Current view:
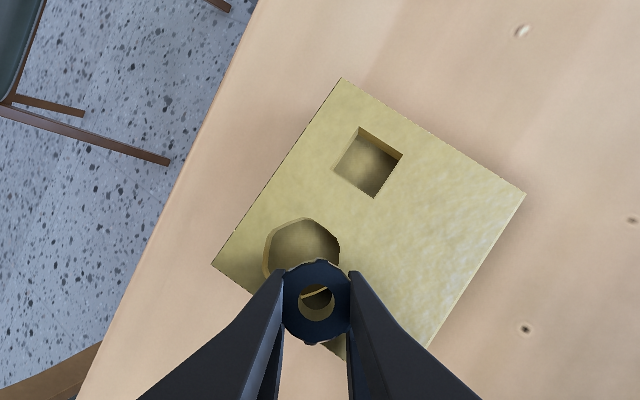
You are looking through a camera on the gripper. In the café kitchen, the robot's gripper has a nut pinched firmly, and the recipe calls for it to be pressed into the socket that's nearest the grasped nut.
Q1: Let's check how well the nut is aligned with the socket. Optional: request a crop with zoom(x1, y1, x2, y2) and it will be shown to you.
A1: zoom(200, 160, 440, 400)
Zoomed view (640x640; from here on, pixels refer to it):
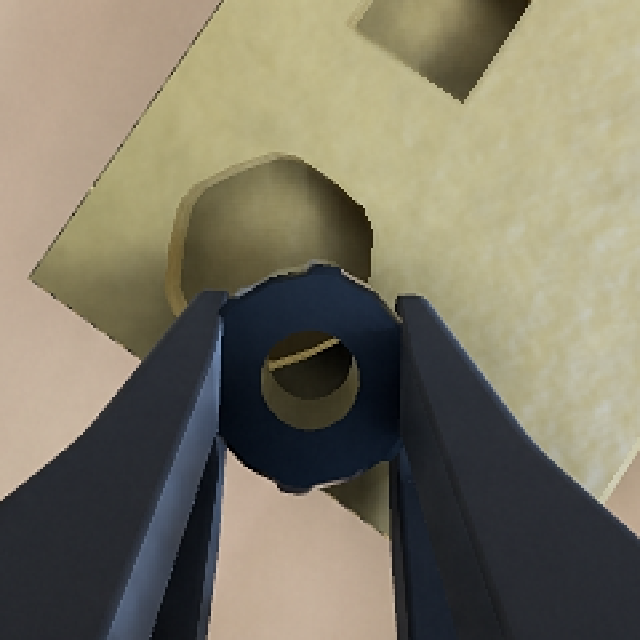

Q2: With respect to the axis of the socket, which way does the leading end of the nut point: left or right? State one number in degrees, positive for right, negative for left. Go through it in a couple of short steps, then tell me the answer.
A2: Leading end at [310, 356]
10 mm back along its center line: [310, 370]
If it were straight, that would be at [303, 367]
The difference has a component of 6.4 px right
At about 9.89 px/mm, that's 6.4 / 9.89 = 0.6 mm
Its back end leans asin(0.6 / 10) = 3° that way, so its leading end points left
Answer: -3

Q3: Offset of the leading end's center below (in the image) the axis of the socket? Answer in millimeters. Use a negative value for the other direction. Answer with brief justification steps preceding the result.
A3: Leading end at [310, 356], socket at [268, 260]
Gap along the axis ≈ 2.0 mm
Pushed straight in, it lands at [311, 354]
Its miss has a component of 93.2 px toward the bottom of the picture
Scale that way ≈ 9.02 px/mm
Offset = 93.2 / 9.02 = 10.3 mm
Answer: +10.3

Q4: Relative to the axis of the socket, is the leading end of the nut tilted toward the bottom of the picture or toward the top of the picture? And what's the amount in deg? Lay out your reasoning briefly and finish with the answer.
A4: Leading end at [310, 356]
10 mm back along its center line: [310, 370]
If it were straight, that would be at [303, 367]
The difference has a component of 3.2 px toward the bottom of the picture
At about 10.12 px/mm, that's 3.2 / 10.12 = 0.3 mm
Its back end leans asin(0.3 / 10) = 2° that way, so its leading end points toward the top of the picture
Answer: 2 degrees up

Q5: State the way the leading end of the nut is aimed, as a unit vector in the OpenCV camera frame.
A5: [-0.01, 0.08, 1.00]

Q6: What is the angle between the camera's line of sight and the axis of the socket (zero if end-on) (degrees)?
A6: 6

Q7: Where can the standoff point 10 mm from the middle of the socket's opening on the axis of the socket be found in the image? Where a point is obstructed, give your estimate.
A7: [258, 263]

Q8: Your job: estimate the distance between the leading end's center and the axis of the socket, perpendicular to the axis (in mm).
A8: 11.4
